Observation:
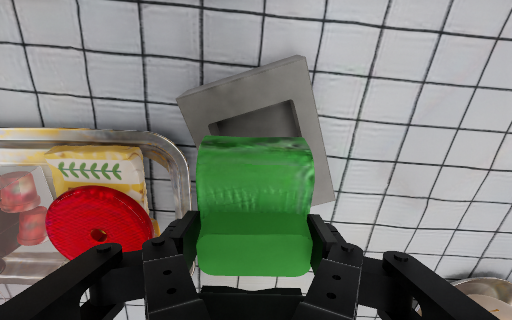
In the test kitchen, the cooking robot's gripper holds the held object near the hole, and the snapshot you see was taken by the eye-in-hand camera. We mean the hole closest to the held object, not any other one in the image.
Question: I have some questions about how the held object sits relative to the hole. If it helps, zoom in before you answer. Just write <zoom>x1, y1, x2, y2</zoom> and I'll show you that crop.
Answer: <zoom>130, 60, 360, 290</zoom>
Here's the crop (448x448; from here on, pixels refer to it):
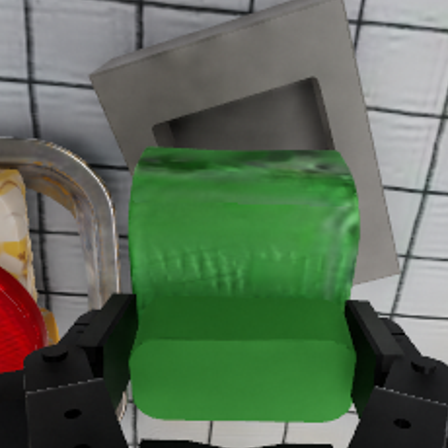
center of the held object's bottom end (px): [240, 233]
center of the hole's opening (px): [256, 178]
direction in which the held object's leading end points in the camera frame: [0.00, -0.40, 0.92]
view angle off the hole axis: 22.6°
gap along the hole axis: 35 mm
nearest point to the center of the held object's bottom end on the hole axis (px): [259, 216]
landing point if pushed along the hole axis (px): [240, 192]

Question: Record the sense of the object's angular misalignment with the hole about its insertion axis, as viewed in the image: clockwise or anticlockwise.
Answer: clockwise

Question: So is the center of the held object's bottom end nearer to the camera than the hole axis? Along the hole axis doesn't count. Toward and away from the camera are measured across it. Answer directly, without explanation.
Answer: no
